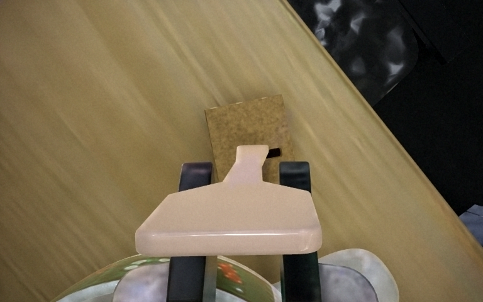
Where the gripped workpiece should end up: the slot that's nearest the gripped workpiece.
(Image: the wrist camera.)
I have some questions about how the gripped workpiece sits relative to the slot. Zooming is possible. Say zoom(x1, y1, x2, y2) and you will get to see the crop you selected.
zoom(180, 110, 290, 220)
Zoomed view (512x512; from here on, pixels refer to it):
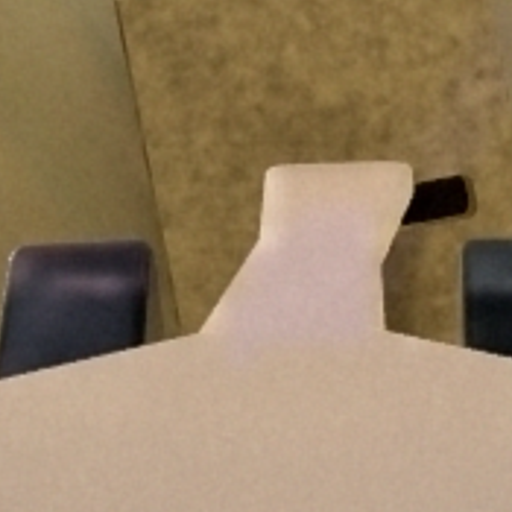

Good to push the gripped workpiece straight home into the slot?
No. Tilt the gripped workpiece's back end 4° up in the image, pivoting on its leading end. Twist it 10° counterclockwise, as seen from its back end. Shift the gripped workpiece 5.1 mm right and 2.3 mm down in the image. Then guide it straight in.

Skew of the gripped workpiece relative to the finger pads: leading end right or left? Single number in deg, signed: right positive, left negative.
0

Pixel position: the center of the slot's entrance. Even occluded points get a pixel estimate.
(401, 208)

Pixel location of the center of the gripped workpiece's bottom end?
(339, 180)

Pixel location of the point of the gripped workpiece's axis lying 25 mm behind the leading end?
(332, 206)

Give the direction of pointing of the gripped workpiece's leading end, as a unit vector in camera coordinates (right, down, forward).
[0.04, -0.08, 1.00]

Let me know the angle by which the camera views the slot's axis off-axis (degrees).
1

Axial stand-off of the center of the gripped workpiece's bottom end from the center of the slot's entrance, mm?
Hard to tell from nearly end-on: roughly 0 to 14 mm. A side view would help.

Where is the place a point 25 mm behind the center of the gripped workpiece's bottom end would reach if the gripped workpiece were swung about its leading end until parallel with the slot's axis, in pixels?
(337, 182)

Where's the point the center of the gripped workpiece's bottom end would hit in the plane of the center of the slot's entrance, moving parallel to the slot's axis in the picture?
(340, 180)
